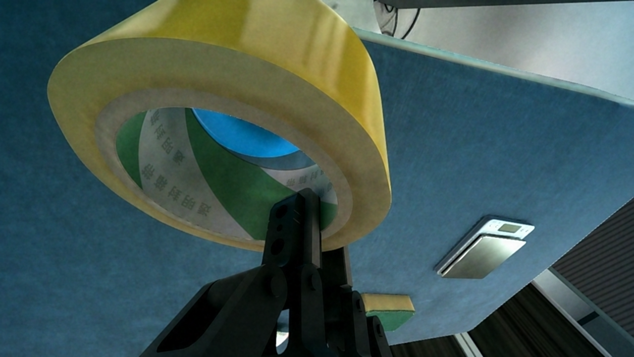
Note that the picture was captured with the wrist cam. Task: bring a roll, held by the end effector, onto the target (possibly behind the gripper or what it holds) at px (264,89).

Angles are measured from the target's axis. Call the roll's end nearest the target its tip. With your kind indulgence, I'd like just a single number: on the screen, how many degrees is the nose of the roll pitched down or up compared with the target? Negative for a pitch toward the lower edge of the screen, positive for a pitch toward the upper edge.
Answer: +16.1°
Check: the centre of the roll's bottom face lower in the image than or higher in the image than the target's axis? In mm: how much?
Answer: 0.3 mm lower
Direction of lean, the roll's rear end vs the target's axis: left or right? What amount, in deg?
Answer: 17.8° left
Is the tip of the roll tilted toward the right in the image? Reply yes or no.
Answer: yes
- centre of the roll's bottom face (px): [267, 117]
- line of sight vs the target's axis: 14.2°
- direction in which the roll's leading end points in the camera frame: [0.12, -0.78, 0.61]
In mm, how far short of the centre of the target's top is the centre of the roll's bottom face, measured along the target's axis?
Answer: Unclear from nearly end-on: roughly 36 to 54 mm. A look from the side would help.
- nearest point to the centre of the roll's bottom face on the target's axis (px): [266, 117]
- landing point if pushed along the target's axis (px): [265, 90]
